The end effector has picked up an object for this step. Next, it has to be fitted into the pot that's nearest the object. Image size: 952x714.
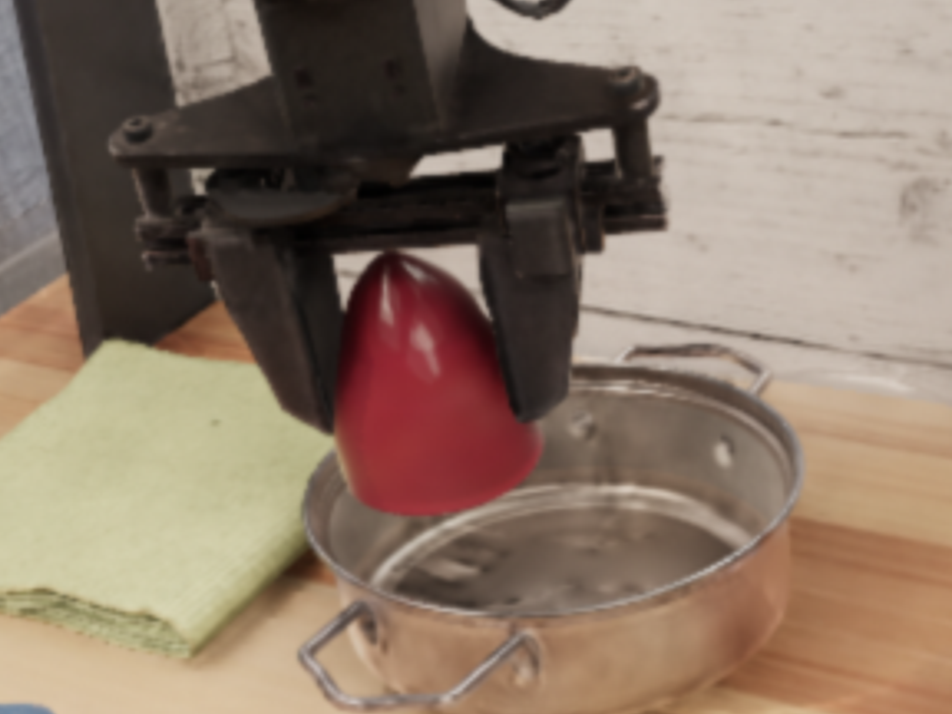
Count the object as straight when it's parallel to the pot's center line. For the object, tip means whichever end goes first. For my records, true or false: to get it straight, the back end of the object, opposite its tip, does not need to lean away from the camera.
False
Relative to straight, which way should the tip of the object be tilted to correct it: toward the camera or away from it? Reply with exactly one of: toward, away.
toward
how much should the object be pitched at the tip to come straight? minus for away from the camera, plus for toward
+4.5°
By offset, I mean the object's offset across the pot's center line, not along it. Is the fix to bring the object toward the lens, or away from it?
Toward the lens, 10 mm.
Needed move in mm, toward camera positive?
10 mm
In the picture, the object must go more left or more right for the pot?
More right
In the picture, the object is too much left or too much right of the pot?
Too much left
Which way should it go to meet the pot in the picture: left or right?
Right
